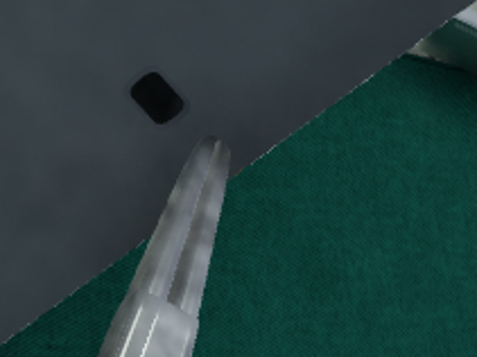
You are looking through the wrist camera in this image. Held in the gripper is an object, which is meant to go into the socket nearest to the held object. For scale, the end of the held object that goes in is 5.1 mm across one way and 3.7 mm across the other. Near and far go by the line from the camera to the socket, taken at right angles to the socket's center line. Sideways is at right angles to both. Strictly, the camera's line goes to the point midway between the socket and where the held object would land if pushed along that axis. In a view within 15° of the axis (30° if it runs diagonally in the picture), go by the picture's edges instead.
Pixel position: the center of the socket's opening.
[156, 98]
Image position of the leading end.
[215, 142]
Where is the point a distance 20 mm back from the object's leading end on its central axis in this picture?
[157, 316]
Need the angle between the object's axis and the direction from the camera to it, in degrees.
49°
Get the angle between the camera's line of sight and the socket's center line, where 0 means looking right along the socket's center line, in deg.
26°
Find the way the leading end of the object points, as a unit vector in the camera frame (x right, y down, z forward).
[0.25, -0.65, 0.71]
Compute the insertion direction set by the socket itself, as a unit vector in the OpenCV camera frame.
[0.16, -0.34, 0.92]
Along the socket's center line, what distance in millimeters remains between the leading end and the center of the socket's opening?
15.7 mm
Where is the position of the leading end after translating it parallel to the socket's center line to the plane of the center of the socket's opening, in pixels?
[237, 80]
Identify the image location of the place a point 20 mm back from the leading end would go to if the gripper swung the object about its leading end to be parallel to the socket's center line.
[176, 250]
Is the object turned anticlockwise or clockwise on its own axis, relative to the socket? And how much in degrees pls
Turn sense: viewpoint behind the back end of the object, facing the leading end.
Anticlockwise, 16°
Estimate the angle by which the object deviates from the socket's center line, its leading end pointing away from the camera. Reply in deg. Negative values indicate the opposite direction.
-22
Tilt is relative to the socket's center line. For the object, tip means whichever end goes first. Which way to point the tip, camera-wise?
Away from the camera.
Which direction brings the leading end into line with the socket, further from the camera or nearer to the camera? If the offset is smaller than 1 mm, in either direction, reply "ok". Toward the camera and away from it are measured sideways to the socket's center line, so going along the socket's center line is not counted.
Further
